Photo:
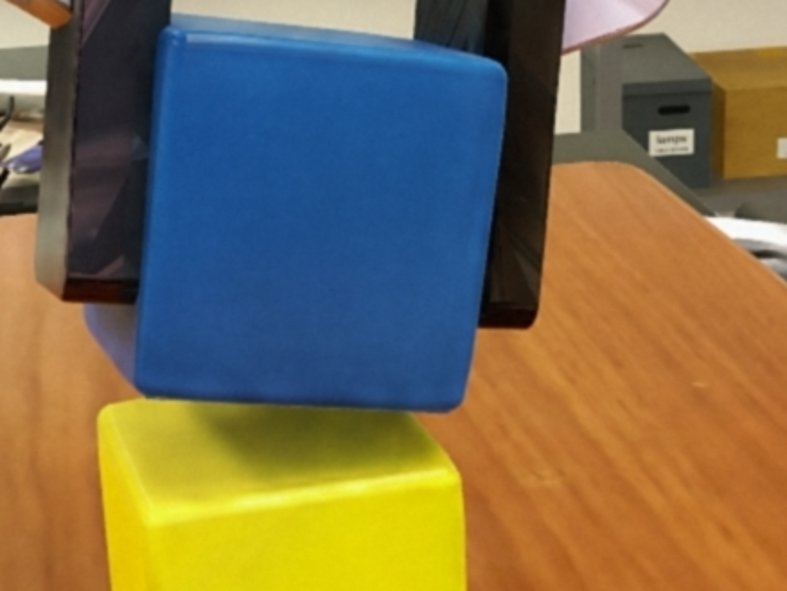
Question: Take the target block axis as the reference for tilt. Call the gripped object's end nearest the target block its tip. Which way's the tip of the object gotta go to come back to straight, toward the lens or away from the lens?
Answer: Away
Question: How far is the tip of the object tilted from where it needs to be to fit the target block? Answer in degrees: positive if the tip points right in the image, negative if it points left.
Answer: -9.7°
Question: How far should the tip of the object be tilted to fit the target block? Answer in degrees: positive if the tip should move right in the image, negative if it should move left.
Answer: +9.7°
